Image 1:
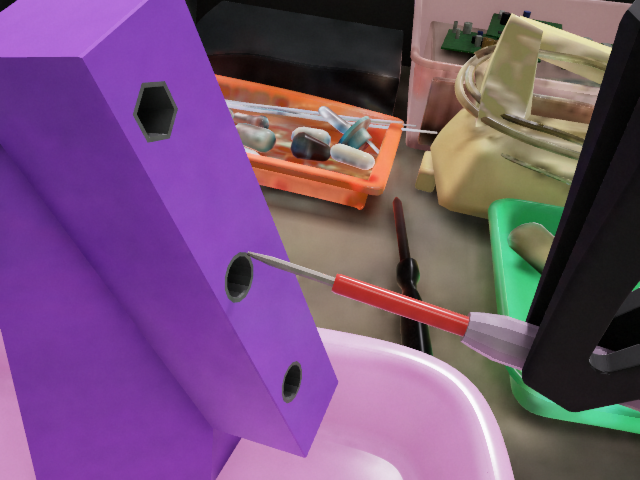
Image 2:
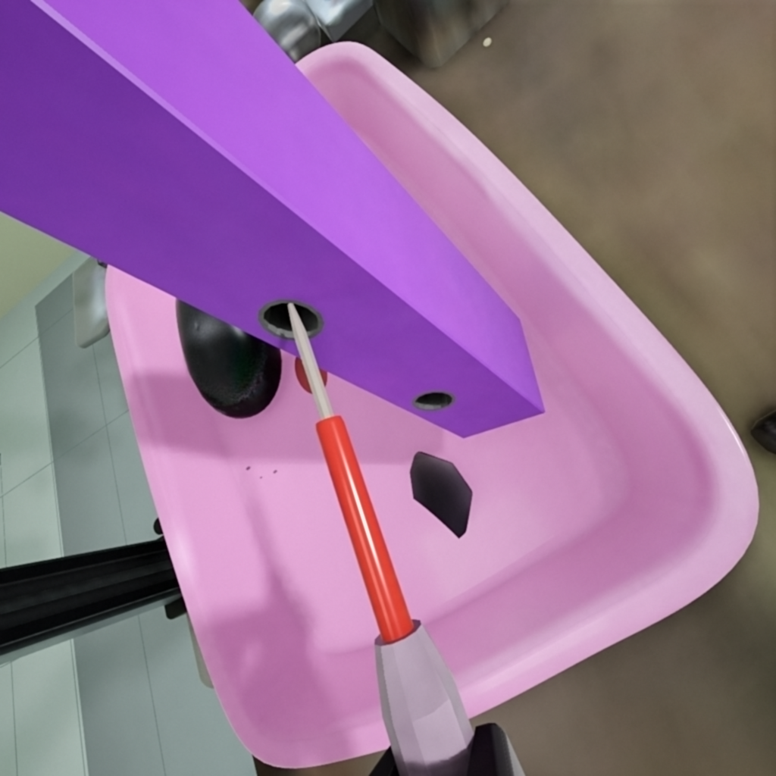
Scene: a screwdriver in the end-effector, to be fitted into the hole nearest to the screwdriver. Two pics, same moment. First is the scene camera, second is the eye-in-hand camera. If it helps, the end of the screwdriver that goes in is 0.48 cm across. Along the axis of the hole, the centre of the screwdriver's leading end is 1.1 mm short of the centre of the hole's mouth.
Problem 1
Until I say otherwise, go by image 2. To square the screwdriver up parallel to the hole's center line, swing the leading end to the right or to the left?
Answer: right

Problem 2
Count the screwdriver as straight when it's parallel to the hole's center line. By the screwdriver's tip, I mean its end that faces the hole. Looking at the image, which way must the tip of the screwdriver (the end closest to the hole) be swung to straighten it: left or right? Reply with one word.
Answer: right

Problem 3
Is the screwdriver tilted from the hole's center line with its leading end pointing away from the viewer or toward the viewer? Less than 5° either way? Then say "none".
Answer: toward

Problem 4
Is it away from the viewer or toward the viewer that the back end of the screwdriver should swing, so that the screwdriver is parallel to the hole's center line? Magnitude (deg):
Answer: toward, 8°

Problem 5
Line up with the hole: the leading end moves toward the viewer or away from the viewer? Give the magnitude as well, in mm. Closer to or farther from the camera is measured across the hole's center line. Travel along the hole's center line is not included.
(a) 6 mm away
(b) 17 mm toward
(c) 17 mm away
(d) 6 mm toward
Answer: a

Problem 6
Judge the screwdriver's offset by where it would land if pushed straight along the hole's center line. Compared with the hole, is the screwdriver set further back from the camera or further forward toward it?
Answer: Further forward

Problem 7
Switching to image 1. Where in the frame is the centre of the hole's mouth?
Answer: [239, 277]

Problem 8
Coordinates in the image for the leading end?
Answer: [247, 253]

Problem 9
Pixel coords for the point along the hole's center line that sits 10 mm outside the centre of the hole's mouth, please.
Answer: [275, 283]

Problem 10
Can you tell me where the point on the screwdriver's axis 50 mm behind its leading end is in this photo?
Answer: [448, 321]

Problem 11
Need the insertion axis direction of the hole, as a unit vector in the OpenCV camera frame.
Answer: [-0.89, -0.13, 0.43]

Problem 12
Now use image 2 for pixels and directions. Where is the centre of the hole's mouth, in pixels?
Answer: [291, 321]

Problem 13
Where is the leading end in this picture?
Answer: [290, 304]

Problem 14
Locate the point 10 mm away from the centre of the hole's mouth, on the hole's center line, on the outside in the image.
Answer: [286, 365]

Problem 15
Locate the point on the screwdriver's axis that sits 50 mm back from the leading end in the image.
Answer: [388, 602]

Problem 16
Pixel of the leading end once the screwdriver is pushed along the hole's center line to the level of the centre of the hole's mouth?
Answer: [290, 299]

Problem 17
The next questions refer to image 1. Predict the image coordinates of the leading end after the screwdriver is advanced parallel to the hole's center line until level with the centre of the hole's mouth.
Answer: [243, 252]
